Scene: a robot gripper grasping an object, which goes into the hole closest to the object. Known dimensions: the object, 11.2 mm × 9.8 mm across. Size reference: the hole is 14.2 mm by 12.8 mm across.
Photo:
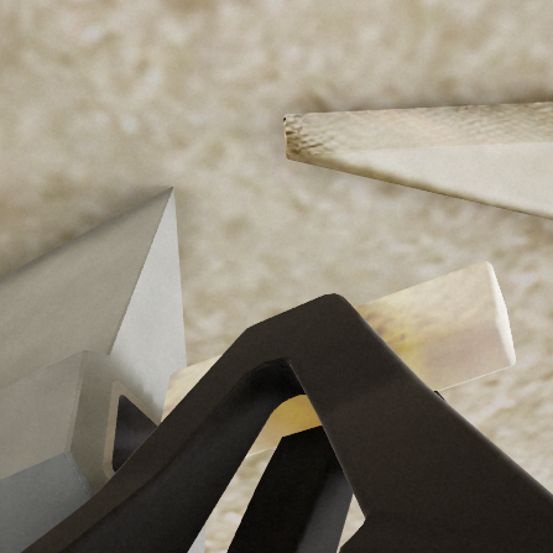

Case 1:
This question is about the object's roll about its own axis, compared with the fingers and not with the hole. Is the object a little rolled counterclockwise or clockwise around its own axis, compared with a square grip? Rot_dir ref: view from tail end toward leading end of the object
Counterclockwise
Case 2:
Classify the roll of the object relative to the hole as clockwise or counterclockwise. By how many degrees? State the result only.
Clockwise, 2°
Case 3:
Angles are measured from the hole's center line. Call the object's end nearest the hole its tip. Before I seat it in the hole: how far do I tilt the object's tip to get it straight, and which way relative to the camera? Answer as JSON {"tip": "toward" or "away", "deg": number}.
{"tip": "toward", "deg": 5}
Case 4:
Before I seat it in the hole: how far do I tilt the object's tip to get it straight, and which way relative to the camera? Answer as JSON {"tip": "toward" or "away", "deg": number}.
{"tip": "toward", "deg": 5}
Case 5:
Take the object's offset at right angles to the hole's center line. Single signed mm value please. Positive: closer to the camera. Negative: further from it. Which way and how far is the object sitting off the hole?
-3.4
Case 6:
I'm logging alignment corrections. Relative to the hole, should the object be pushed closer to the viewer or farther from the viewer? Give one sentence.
It should be pushed closer to the viewer.
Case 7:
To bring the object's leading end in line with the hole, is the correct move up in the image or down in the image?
Down
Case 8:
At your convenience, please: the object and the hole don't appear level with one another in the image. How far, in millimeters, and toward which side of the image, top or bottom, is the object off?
Toward the top, 2.2 mm
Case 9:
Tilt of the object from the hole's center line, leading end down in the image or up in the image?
Up
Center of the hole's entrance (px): (147, 456)
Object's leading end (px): (183, 423)
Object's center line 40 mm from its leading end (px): (452, 330)
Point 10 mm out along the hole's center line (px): (208, 430)
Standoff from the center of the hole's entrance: 5.2 mm
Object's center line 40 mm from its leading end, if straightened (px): (450, 310)
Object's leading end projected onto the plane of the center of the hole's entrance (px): (152, 436)
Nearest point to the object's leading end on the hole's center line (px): (178, 443)
